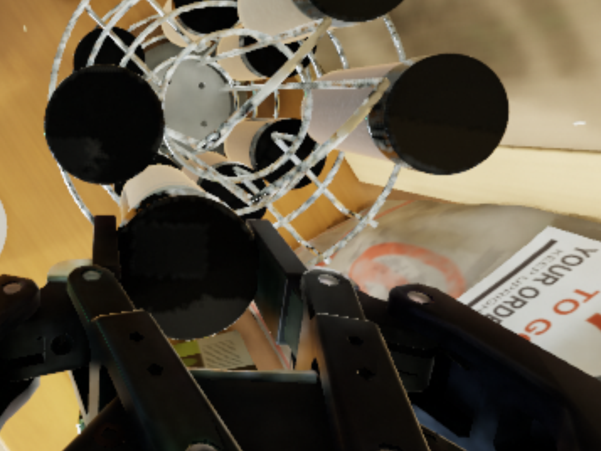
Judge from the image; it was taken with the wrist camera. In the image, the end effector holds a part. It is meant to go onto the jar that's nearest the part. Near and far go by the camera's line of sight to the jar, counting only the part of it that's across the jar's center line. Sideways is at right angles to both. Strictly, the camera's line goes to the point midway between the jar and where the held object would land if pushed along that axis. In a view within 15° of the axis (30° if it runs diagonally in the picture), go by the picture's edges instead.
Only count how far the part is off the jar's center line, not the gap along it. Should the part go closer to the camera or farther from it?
Farther
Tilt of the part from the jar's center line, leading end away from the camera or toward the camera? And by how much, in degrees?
0 degrees
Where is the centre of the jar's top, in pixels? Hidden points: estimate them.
[177, 236]
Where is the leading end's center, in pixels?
[180, 256]
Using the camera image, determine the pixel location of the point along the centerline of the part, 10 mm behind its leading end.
[185, 266]
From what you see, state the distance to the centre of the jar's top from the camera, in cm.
21.2 cm
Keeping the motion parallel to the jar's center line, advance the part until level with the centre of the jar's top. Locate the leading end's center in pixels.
[165, 225]
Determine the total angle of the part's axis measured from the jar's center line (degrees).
0 degrees
